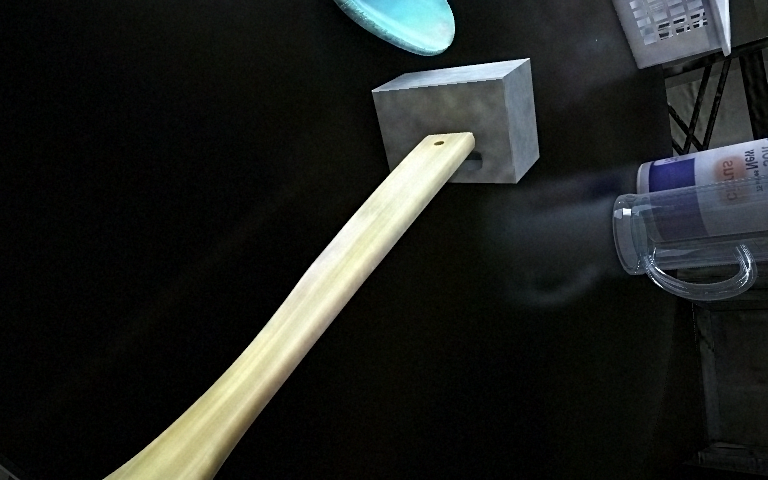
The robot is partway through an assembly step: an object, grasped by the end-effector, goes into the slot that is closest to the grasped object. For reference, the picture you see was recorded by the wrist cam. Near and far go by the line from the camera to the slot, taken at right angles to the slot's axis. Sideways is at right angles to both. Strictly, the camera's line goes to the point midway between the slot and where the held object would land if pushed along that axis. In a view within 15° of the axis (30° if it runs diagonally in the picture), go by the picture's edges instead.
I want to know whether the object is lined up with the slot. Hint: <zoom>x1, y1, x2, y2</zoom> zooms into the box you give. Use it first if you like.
<zoom>320, 60, 540, 280</zoom>
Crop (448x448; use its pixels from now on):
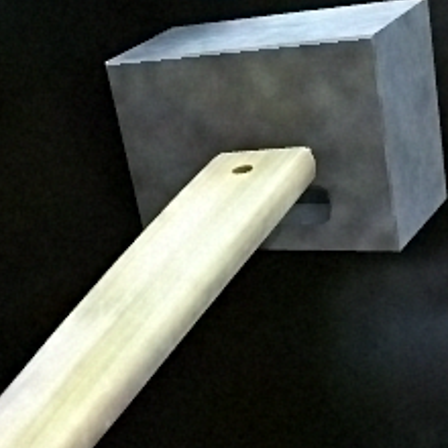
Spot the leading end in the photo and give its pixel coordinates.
[266, 163]
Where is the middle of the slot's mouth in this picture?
[281, 205]
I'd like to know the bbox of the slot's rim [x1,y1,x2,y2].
[230, 184, 333, 224]
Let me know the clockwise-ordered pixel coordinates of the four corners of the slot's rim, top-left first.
[230, 186], [328, 184], [333, 224], [237, 224]
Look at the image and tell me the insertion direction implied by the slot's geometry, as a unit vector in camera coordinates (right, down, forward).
[0.53, -0.48, 0.70]
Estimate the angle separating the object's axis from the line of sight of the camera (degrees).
34
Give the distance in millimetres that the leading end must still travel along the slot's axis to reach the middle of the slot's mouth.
8.8 mm
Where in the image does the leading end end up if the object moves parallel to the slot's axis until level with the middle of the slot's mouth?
[282, 151]
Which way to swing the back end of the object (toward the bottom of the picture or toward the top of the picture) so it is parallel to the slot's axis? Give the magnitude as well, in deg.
7° up
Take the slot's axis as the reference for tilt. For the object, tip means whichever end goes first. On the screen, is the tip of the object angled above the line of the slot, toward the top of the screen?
Yes
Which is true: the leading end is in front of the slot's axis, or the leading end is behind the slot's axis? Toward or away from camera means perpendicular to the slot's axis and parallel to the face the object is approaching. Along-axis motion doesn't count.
In front
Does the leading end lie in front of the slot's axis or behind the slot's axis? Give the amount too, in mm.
10.2 mm in front
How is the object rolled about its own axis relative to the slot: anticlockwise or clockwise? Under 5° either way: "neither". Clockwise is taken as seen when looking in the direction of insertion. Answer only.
neither
